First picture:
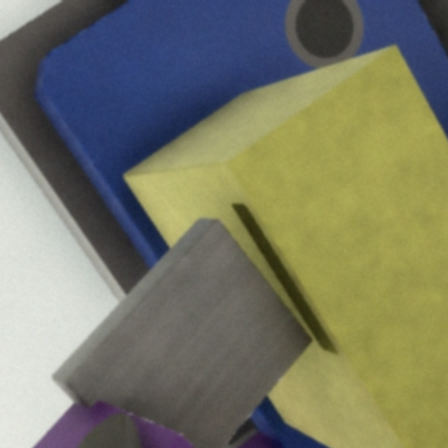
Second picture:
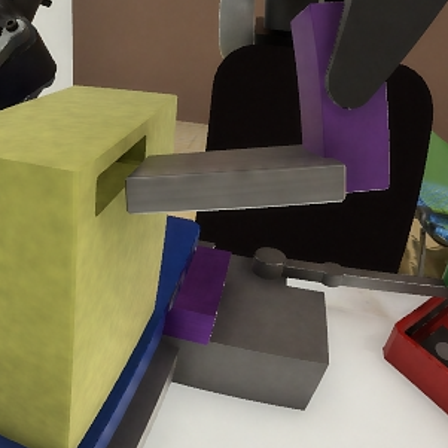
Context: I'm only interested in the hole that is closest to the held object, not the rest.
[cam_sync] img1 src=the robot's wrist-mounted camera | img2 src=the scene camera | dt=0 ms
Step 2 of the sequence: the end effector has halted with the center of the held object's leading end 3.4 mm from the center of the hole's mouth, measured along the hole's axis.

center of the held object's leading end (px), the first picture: (259, 279)
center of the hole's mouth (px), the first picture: (285, 279)
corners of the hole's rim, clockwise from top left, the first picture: (230, 203), (244, 203), (340, 355), (322, 349)
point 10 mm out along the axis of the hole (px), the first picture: (235, 316)
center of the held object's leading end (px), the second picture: (138, 180)
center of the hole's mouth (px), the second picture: (124, 170)
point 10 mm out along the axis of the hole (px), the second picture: (176, 179)
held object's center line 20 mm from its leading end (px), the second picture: (248, 173)
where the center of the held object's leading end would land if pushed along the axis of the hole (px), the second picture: (120, 177)
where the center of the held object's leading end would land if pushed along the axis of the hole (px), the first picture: (276, 266)
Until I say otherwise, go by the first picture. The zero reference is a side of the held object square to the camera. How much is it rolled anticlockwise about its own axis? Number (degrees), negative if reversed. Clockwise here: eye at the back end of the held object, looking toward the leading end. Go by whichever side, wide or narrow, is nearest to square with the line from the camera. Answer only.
-27.7
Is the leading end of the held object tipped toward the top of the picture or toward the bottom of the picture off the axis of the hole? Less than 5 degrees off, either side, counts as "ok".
up
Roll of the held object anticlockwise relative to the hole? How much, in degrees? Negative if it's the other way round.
-9.7
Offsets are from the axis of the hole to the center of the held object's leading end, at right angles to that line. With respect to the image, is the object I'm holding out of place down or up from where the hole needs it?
up
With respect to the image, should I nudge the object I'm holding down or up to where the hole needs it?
down
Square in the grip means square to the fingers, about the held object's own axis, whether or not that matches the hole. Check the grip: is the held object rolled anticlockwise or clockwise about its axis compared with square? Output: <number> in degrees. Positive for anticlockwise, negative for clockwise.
+0.6
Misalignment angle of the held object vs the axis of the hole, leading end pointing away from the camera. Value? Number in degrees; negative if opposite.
+7.1
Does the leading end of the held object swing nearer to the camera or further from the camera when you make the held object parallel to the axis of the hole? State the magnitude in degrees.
7.1 degrees nearer
